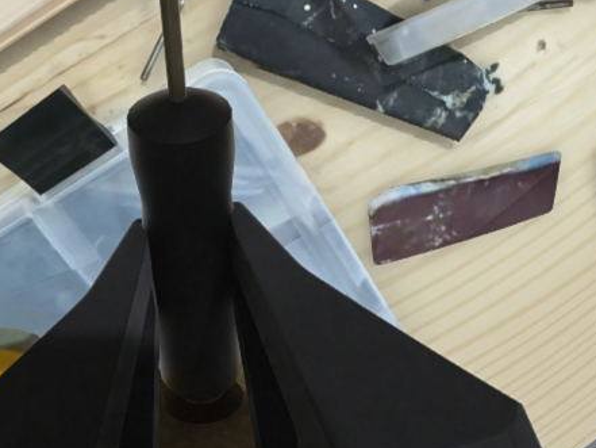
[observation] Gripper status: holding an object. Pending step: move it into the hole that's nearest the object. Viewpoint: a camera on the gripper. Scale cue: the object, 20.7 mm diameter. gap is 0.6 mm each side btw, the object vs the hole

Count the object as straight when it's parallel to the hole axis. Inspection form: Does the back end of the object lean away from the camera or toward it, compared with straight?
The back end leans 19.5° toward the camera.
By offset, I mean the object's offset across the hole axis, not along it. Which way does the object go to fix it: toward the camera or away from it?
Toward the camera, 1.6 mm.
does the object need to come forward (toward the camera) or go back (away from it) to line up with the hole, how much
forward, 1.6 mm
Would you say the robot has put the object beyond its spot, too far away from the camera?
Yes
